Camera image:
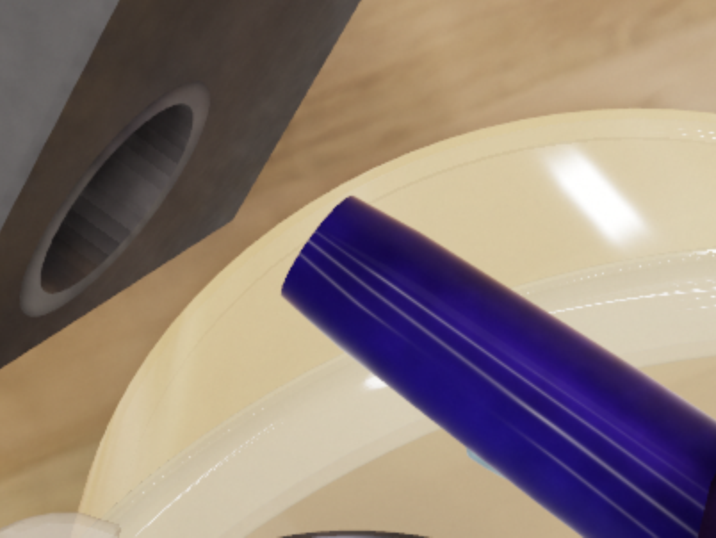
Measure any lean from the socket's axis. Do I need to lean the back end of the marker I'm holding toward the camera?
No.
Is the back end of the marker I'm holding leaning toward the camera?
Yes.
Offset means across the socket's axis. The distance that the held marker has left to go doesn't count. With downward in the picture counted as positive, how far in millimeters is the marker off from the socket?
-5.5 mm
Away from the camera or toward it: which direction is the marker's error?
Away from the camera.
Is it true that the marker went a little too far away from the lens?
Yes
